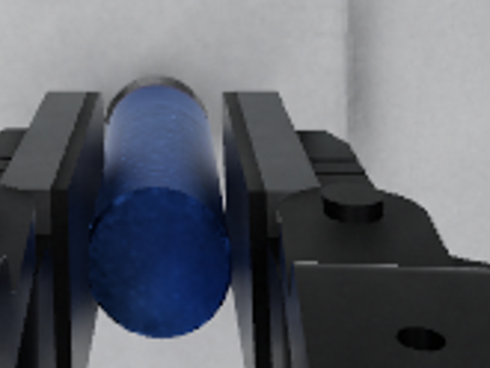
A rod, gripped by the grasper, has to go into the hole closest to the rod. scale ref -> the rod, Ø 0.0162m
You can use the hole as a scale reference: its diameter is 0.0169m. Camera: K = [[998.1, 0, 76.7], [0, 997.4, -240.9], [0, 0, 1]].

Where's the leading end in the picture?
[159, 134]

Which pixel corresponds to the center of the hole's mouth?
[155, 130]

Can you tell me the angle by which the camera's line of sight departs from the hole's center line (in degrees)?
21

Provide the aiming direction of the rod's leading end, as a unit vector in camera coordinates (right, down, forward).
[0.09, 0.10, 0.99]

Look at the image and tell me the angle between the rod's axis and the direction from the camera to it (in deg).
15

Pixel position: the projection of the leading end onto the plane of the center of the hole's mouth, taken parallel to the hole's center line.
[156, 125]

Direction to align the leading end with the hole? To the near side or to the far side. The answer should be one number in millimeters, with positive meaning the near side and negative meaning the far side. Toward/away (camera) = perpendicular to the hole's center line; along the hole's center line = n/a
-1

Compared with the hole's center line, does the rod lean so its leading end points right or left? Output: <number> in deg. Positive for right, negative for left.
+5

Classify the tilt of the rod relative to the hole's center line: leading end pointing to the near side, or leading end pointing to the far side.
Far side

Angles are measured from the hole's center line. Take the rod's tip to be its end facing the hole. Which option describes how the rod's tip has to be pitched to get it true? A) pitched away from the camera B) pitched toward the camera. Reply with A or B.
B
